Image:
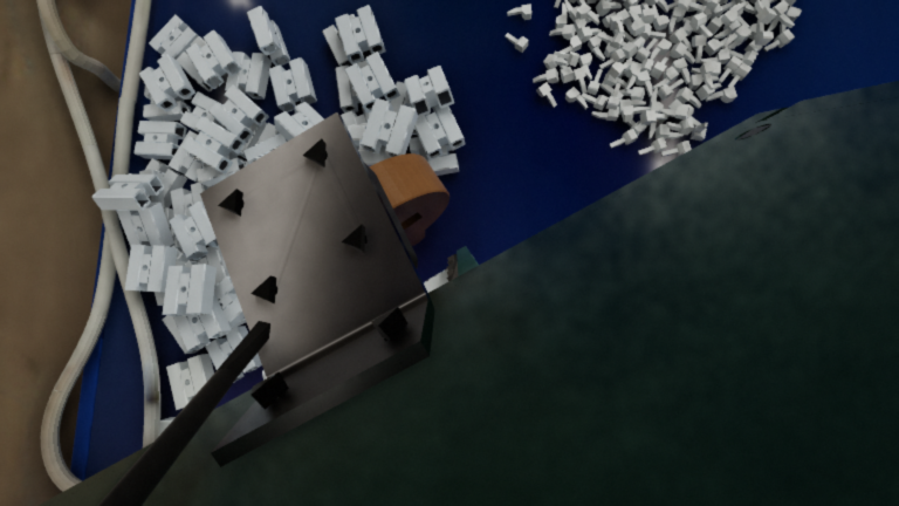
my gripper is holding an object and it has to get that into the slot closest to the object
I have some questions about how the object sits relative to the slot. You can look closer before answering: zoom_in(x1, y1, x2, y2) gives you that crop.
zoom_in(320, 180, 460, 320)
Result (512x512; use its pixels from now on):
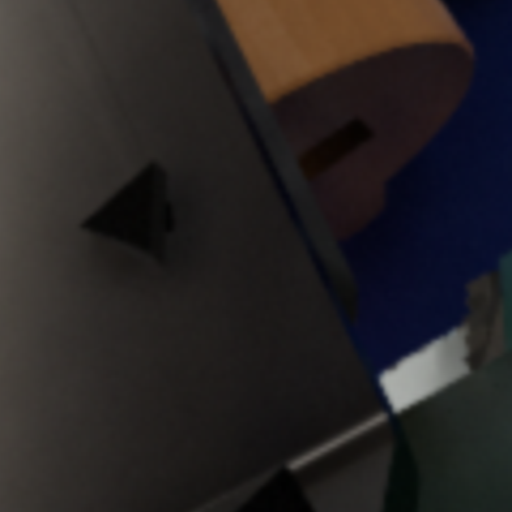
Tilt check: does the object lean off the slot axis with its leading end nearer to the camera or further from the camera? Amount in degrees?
Further, 7.1°
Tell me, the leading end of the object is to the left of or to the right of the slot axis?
Right
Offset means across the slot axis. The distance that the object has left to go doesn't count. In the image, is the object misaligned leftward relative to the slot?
No
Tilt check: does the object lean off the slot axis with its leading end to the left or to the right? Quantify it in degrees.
Right, 5.5°
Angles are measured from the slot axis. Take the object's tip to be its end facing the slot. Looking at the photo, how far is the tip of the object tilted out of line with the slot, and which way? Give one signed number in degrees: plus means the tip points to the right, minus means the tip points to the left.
5.5°
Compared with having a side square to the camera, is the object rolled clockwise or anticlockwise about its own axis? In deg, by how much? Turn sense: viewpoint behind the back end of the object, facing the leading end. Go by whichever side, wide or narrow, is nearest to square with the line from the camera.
Anticlockwise, 9.5°
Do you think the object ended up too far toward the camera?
No
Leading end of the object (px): [420, 360]
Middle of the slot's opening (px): [282, 184]
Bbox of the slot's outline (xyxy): [184, 116, 375, 248]
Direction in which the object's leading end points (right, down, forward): [-0.45, -0.84, 0.31]
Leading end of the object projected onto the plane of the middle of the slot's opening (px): [307, 184]
